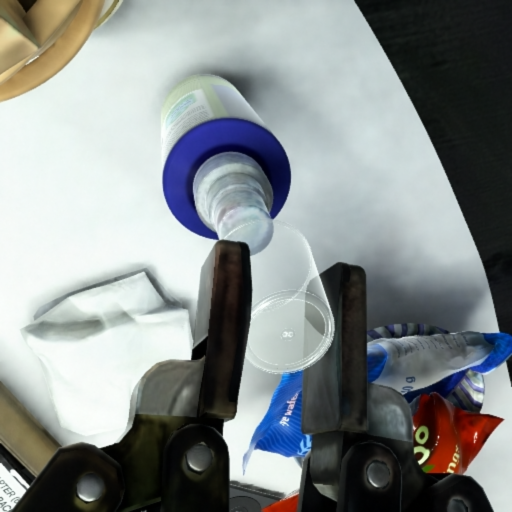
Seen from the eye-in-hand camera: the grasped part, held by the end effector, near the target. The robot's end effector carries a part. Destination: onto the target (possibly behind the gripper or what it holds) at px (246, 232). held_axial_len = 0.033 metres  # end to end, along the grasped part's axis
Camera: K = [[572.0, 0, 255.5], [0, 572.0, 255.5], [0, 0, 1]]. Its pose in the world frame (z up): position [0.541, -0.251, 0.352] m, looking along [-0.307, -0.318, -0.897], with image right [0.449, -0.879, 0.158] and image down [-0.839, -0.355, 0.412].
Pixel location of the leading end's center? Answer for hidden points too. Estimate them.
(261, 266)
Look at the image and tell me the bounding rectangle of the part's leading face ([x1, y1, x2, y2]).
[209, 218, 312, 311]
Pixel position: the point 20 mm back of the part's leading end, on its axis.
(276, 304)
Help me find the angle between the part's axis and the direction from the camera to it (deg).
28
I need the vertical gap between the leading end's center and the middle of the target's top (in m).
0.0297
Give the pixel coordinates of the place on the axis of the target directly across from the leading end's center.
(262, 274)
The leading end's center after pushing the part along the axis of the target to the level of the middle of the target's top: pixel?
(245, 225)
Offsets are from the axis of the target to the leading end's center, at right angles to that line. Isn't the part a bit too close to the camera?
Yes
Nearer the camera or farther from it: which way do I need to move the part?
Farther from it.
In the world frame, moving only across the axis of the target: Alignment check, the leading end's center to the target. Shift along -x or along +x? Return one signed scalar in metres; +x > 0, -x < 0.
-0.0020
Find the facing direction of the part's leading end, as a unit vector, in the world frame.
[0.01, 0.01, -1.00]
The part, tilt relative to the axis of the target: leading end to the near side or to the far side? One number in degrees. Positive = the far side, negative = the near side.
-1
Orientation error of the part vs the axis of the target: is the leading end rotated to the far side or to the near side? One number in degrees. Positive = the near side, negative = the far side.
1
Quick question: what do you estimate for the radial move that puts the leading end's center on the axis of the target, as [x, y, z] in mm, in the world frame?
[-2.0, -1.3, 0.0]
